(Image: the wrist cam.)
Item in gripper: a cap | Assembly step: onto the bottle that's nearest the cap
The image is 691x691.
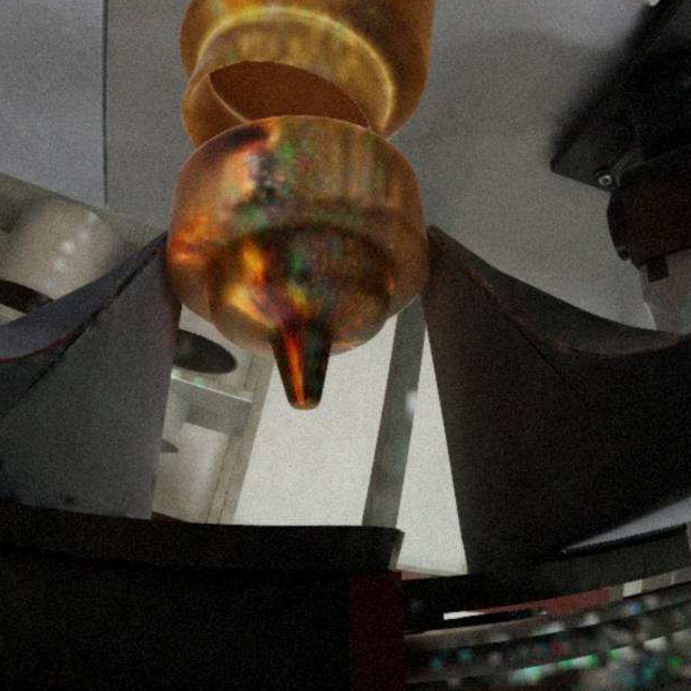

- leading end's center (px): (296, 205)
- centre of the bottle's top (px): (277, 136)
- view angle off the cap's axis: 50°
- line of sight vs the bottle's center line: 49°
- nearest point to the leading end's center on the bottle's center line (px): (259, 193)
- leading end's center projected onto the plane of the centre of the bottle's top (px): (311, 147)

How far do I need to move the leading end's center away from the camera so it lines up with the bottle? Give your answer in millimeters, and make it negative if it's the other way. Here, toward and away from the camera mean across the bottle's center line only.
0

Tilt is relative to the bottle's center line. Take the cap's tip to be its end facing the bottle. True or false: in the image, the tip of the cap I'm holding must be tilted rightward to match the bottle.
True

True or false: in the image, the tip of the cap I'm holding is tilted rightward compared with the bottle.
False

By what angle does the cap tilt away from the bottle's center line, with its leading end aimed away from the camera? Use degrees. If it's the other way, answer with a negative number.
6

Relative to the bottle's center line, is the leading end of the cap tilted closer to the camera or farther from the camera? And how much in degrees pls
6° farther
